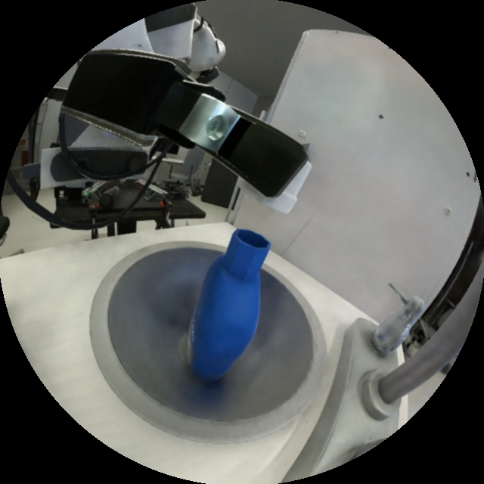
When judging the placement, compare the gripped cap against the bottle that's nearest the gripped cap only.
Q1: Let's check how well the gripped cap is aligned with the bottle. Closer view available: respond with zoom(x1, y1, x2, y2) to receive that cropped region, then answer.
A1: zoom(210, 130, 340, 260)
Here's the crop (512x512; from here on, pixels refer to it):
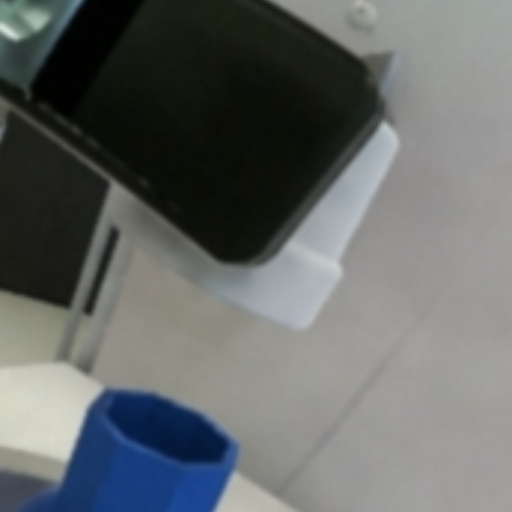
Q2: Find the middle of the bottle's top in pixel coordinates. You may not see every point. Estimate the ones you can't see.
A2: (167, 426)
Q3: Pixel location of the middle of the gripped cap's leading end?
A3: (209, 266)
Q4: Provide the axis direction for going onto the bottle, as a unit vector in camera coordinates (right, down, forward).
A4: [-0.33, 0.85, 0.41]
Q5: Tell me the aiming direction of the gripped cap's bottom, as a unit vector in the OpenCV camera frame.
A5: [-0.45, 0.77, 0.45]
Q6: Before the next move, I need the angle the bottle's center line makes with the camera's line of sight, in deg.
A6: 68
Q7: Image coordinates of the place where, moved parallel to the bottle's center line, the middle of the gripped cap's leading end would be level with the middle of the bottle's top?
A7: (146, 426)
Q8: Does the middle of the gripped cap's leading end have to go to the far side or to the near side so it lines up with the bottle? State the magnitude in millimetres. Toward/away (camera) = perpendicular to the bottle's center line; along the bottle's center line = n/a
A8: 2.4 mm to the far side
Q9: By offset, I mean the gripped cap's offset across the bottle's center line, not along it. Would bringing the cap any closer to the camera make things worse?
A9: Yes
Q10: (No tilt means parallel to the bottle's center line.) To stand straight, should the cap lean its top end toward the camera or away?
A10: away
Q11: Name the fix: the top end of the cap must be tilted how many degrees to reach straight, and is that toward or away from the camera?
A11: 3 degrees away from the camera
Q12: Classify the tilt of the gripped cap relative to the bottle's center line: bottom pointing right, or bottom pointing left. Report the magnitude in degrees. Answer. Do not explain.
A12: 9° left
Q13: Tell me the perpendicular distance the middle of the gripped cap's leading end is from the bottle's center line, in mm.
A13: 3.4
